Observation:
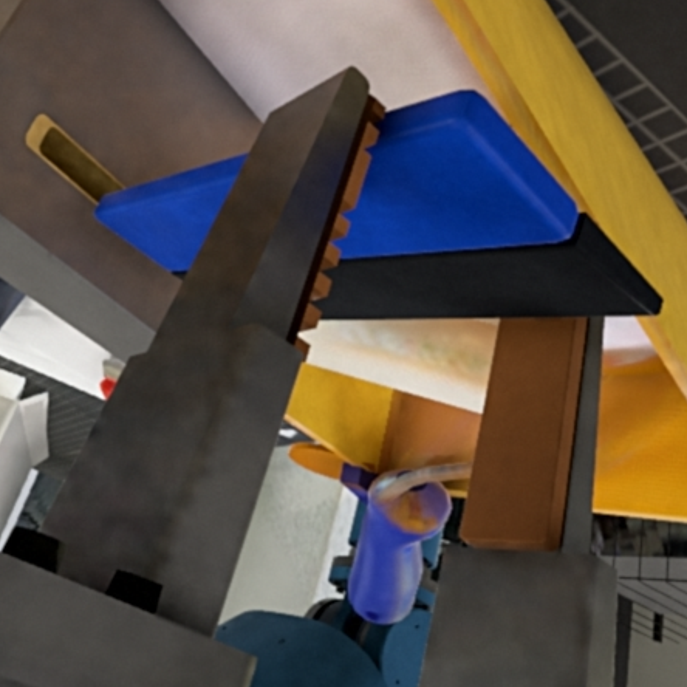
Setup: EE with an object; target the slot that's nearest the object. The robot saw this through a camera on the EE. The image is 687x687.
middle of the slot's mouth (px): (125, 208)
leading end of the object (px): (179, 266)
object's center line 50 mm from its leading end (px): (327, 252)
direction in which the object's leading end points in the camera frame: [-0.62, 0.04, 0.78]
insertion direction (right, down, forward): [-0.79, 0.07, 0.61]
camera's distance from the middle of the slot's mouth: 18.2 cm
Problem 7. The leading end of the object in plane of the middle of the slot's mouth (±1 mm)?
no
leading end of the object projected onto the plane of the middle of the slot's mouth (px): (147, 270)
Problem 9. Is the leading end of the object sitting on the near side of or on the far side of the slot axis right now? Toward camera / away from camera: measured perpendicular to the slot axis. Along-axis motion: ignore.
far side
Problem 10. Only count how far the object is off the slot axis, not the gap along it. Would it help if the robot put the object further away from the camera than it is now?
No
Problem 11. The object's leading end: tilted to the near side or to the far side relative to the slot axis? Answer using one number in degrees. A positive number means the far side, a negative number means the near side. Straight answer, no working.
14
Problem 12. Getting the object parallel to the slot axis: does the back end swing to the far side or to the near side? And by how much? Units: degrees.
far side, 14°
